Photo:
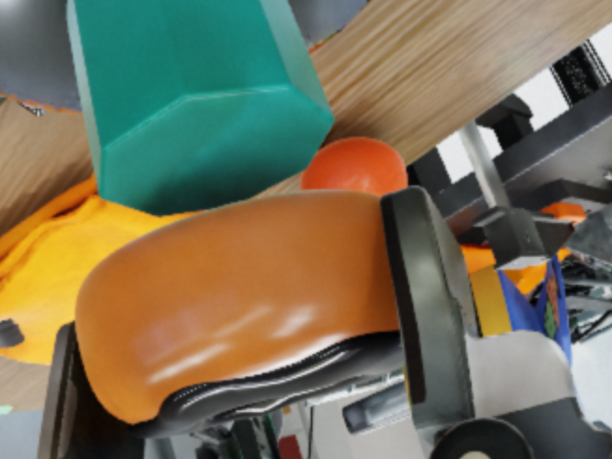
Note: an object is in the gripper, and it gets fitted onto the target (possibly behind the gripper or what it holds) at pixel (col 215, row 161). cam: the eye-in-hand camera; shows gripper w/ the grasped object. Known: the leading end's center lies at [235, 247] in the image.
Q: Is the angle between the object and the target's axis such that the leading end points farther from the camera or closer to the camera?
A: Closer

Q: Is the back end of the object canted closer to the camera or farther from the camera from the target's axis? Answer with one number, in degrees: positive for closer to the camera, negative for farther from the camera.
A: -5

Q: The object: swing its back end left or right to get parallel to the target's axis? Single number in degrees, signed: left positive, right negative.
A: -2

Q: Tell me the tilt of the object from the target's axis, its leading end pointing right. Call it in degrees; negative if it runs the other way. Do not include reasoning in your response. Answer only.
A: 2

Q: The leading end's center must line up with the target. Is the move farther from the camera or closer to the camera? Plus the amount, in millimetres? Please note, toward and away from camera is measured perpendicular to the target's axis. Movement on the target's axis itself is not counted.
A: Closer, 14.8 mm

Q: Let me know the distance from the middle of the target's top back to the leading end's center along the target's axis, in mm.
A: 9.7 mm

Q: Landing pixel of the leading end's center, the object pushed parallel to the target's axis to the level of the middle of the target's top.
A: [221, 198]

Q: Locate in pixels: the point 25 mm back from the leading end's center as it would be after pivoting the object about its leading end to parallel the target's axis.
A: [275, 385]
